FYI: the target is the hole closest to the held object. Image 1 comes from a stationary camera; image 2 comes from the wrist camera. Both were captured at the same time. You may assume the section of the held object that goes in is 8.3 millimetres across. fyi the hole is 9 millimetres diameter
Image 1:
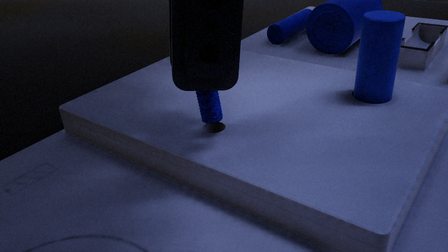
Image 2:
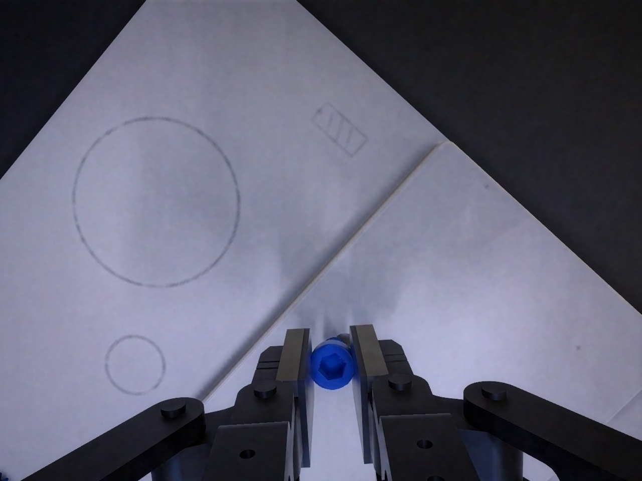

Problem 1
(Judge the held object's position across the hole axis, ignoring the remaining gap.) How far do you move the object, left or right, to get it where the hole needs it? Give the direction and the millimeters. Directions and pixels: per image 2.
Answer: 3.6 mm right
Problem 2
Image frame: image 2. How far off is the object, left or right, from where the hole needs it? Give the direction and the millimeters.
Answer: 3.6 mm left
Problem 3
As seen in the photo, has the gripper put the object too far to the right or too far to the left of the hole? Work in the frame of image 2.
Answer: It has put it too far to the left.
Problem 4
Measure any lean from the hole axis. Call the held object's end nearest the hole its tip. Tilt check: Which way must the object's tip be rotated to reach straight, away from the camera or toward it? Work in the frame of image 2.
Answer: The tip must be rotated 6° toward the camera.
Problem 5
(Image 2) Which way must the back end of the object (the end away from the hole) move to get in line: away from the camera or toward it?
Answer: Away from the camera
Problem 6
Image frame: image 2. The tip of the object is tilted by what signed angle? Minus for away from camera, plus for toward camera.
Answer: -6°
